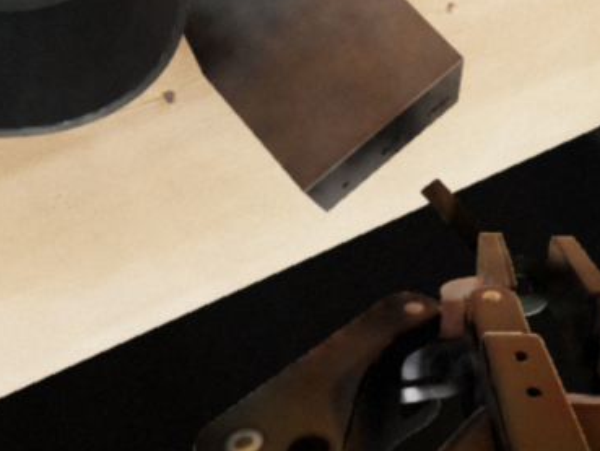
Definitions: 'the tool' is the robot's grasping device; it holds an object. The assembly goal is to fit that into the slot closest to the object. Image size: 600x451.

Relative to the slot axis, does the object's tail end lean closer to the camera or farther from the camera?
closer
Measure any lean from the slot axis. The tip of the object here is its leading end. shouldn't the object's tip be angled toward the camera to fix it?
yes
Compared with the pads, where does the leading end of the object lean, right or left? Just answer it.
left
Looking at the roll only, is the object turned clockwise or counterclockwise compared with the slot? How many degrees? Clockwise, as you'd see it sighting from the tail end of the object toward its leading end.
Unclear from this view: somewhere between 31° clockwise and 0°. A closer look or another angle would help.
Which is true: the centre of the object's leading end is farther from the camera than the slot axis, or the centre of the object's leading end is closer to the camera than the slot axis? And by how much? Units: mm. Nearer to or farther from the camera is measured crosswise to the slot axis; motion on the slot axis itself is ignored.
Can't tell exactly from this view: probably between 12.0 mm closer and 2.0 mm closer. I'd look again from closer, or from another side.
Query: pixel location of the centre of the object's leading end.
(428, 184)
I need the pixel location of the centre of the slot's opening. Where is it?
(393, 144)
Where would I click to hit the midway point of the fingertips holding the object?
(522, 263)
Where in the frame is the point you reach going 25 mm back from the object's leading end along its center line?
(479, 239)
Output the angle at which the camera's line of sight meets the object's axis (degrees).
77
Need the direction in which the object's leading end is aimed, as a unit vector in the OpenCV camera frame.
[-0.66, -0.71, 0.24]
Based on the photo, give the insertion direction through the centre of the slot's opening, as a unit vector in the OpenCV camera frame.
[-0.67, -0.72, 0.18]
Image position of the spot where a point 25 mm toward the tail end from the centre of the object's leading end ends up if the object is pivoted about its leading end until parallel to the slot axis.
(479, 239)
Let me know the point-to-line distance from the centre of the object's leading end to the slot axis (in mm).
6.7
